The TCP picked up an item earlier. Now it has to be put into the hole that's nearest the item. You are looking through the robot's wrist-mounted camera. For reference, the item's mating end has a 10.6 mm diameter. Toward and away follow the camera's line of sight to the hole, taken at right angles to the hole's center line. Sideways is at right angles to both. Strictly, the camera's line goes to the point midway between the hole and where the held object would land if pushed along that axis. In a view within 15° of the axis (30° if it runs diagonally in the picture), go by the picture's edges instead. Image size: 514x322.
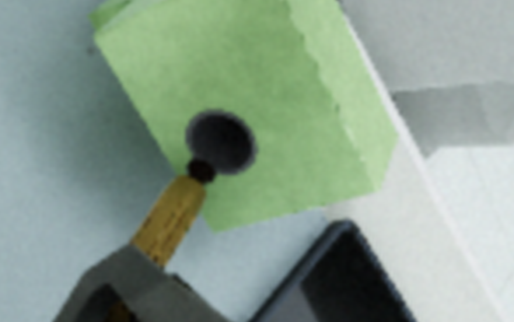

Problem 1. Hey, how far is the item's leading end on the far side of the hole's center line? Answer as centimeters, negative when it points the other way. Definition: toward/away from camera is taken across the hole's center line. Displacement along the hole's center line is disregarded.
0.9
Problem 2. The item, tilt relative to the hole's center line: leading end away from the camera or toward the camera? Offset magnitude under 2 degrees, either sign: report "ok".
toward
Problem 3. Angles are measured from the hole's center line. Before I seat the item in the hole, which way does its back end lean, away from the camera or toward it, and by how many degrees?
Away from the camera, by 18 degrees.
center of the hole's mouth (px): (220, 143)
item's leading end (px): (202, 168)
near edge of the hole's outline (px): (235, 120)
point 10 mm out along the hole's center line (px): (206, 164)
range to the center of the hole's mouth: 18.7 cm
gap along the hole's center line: 0.1 cm
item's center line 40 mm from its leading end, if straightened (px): (138, 265)
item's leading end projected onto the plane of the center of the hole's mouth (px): (204, 166)
